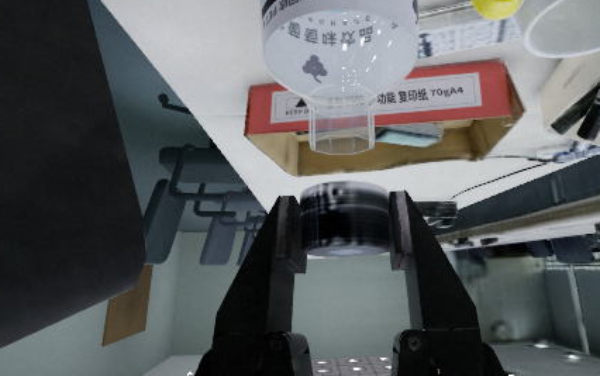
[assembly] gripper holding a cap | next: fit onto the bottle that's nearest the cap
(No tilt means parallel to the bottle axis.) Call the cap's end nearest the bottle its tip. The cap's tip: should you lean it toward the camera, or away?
toward
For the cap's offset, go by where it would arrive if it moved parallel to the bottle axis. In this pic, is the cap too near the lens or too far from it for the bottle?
Too near
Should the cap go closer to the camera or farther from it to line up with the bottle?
Farther
